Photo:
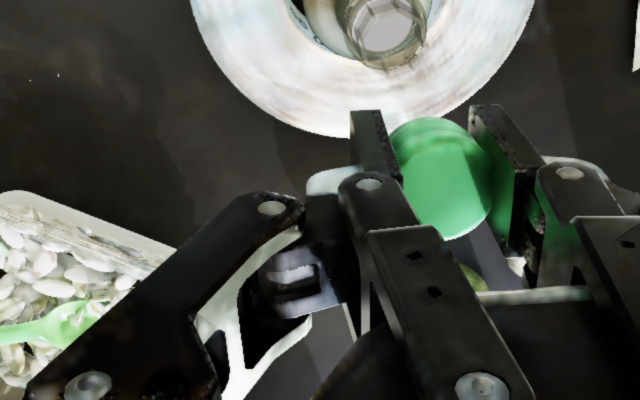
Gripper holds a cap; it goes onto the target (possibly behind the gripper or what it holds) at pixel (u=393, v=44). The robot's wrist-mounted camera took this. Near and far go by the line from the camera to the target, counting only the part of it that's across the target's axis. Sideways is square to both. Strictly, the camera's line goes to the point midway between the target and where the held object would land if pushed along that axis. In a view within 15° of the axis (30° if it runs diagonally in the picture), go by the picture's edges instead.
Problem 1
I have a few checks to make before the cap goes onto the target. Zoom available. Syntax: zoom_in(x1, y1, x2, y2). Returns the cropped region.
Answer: zoom_in(270, 0, 570, 300)
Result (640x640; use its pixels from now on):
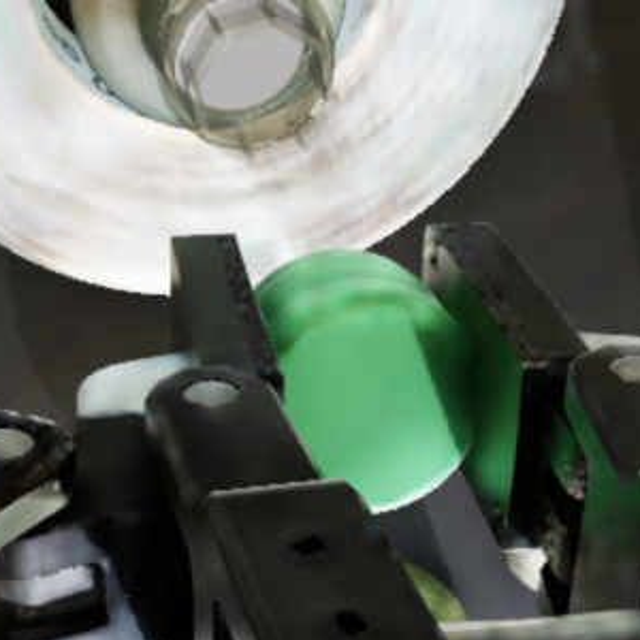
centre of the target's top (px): (263, 94)
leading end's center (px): (333, 353)
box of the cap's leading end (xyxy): [225, 247, 440, 453]
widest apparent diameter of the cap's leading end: 220 px
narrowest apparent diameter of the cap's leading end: 201 px
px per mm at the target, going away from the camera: 7.3
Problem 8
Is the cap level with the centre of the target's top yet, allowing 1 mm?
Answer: no
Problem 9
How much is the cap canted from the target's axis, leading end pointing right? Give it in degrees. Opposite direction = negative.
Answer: -3
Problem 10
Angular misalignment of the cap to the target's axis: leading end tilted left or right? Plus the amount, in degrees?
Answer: 3° left
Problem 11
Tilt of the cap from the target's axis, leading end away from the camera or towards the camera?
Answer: away
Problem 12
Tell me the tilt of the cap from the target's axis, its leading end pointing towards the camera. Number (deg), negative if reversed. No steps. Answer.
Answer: -6
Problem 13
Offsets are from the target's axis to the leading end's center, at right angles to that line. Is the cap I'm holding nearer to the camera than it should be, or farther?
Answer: It's farther than it should be.
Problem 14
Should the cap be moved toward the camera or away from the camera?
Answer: toward the camera
